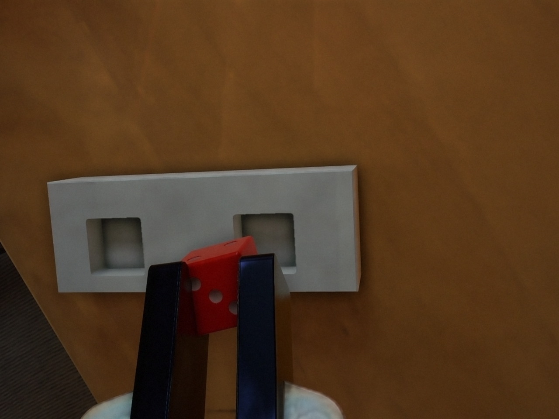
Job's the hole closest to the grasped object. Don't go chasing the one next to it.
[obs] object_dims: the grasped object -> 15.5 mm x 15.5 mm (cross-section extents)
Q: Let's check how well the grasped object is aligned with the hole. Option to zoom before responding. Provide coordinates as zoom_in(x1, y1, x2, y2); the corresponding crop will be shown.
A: zoom_in(170, 140, 360, 330)
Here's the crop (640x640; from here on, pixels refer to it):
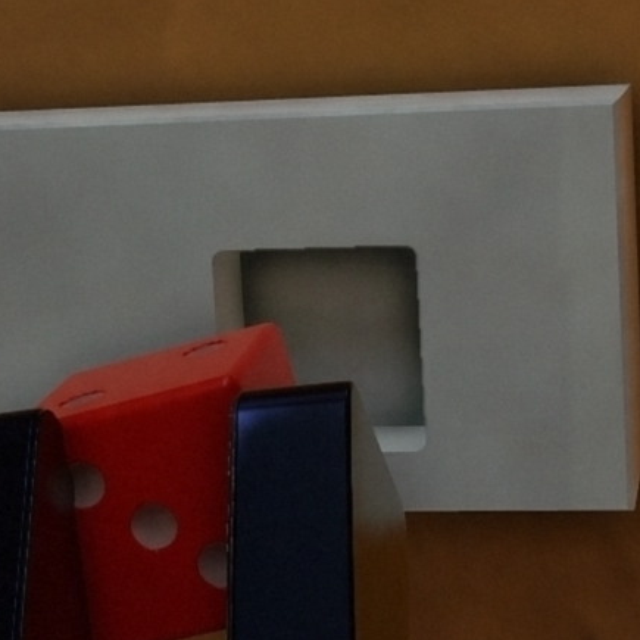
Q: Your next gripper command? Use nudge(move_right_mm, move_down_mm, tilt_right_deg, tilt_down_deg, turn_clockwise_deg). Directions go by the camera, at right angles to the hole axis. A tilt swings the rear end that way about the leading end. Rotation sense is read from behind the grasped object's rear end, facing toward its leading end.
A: nudge(1.9, -1.5, -3, -3, 13)
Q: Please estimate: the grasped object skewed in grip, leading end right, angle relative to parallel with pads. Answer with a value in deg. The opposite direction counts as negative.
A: 1
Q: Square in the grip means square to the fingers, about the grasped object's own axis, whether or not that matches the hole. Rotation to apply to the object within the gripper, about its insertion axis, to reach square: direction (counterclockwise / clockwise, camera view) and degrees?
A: clockwise, 9°
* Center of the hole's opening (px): [318, 350]
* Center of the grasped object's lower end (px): [204, 452]
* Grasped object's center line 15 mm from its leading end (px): [152, 522]
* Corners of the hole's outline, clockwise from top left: [211, 250], [415, 244], [426, 451], [224, 453]
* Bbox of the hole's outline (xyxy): [211, 244, 426, 453]
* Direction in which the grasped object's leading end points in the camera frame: [0.13, -0.18, 0.98]
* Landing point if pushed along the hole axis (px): [296, 368]
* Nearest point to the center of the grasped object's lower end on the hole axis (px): [231, 431]
